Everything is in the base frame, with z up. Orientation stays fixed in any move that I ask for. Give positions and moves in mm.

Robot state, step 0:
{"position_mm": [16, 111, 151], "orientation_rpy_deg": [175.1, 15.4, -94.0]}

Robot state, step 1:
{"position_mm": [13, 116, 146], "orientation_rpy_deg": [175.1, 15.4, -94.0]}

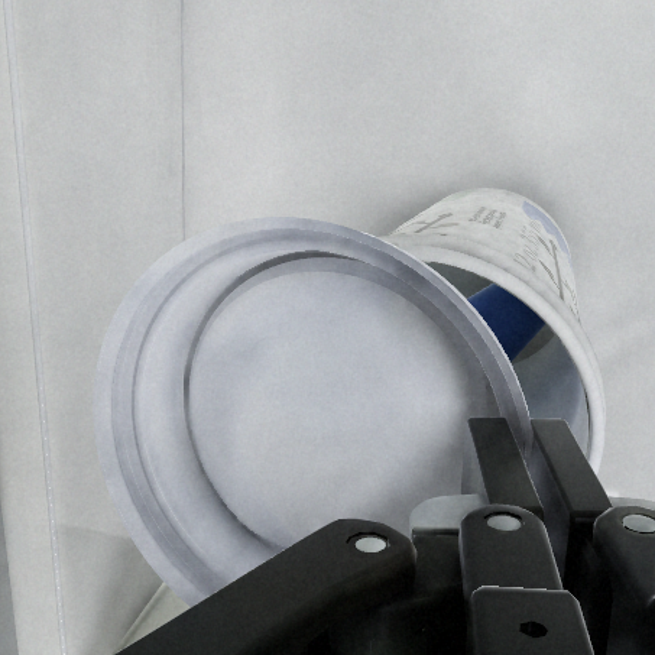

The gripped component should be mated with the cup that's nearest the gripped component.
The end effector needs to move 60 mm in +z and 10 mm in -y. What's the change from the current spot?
[0, -10, 60]

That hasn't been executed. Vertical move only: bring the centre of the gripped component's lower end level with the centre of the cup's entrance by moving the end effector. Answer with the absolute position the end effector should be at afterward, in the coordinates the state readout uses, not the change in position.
[13, 116, 111]

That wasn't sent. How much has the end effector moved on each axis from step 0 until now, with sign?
[-3, 5, -5]
